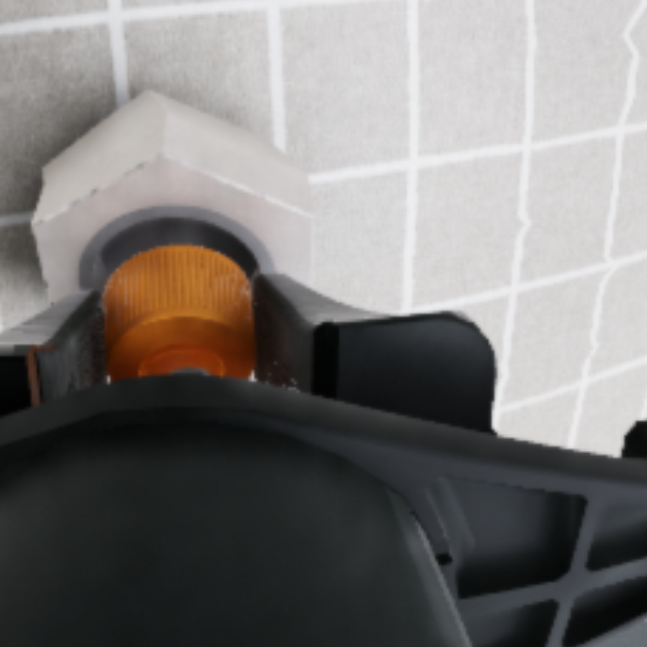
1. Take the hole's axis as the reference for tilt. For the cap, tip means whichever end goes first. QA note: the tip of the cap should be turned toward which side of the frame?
Right
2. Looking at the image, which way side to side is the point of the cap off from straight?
Left
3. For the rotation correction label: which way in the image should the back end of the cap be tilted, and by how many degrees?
Left, 6°
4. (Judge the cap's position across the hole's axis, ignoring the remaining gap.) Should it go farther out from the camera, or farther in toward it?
Farther out from the camera, 1.8 mm.
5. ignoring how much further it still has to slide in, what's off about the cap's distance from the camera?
it's too close
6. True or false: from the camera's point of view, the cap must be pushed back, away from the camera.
True
